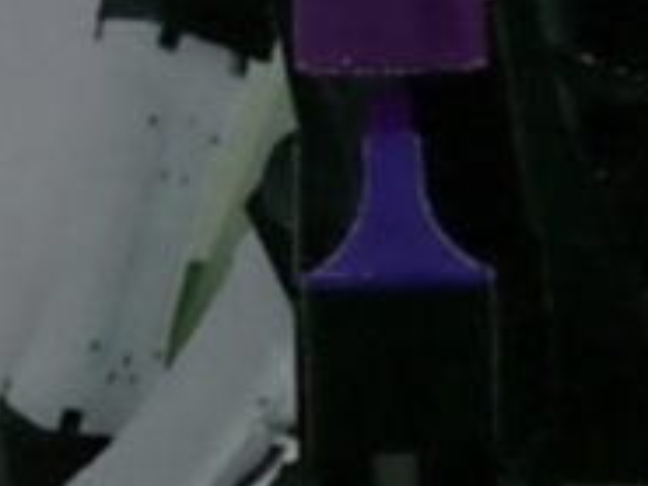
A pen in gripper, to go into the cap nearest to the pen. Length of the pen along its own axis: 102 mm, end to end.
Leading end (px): (390, 89)
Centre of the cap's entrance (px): (390, 66)
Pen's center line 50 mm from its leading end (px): (403, 437)
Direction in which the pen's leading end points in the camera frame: [-0.04, -1.00, -0.03]
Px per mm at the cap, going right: 7.0
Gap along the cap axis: 3.3 mm
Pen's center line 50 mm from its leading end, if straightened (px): (397, 433)
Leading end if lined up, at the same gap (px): (390, 89)
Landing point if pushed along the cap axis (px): (390, 66)

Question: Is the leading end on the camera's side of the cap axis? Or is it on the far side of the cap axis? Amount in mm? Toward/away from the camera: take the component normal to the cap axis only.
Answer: Hard to tell from this view: probably between 11.0 mm to the camera's side and 7.0 mm to the far side. A closer look or another angle would help.

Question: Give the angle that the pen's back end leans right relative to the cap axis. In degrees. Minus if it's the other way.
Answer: 1

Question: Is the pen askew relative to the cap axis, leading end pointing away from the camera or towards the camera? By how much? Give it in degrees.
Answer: Away, 3 degrees

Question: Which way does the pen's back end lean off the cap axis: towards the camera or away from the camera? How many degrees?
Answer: Towards, 3 degrees
